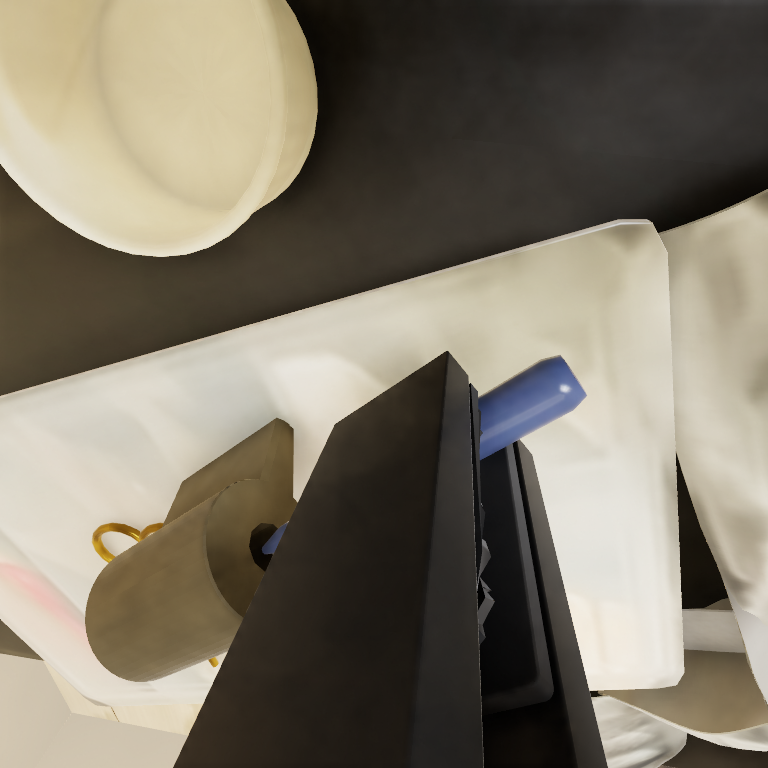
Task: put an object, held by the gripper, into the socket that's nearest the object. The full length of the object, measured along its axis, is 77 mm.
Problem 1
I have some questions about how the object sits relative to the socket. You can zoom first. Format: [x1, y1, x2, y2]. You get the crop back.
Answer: [170, 500, 280, 610]
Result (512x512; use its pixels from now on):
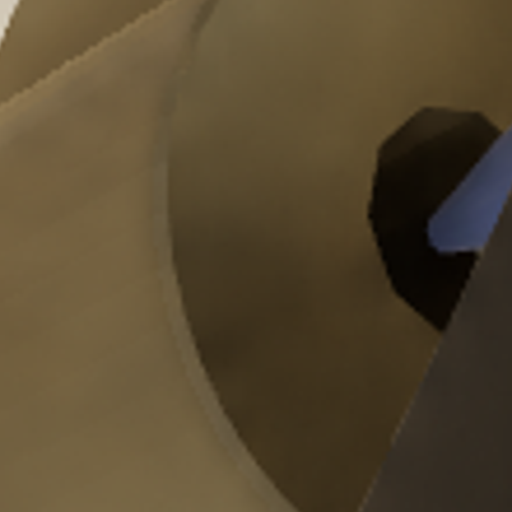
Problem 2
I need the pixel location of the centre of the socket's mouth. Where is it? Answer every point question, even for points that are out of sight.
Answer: [465, 221]
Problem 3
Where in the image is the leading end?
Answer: [442, 233]
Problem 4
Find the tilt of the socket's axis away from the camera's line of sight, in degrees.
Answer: 46 degrees
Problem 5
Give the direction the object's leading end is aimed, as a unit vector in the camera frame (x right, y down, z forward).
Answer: [-0.76, 0.52, 0.39]
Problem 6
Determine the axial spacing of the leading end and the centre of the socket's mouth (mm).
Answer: 2.0 mm
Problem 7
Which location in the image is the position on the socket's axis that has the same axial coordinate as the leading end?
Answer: [491, 208]
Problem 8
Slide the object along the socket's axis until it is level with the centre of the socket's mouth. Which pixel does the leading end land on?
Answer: [416, 247]
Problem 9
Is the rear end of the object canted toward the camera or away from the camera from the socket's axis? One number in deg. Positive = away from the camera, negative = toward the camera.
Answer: -1
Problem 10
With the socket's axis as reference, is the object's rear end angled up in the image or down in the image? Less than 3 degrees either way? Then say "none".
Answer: none
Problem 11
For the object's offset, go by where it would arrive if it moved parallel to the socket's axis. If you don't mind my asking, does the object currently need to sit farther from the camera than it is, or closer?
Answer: farther
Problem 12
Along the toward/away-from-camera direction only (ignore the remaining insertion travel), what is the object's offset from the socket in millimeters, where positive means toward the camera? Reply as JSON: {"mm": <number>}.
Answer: {"mm": 3.7}
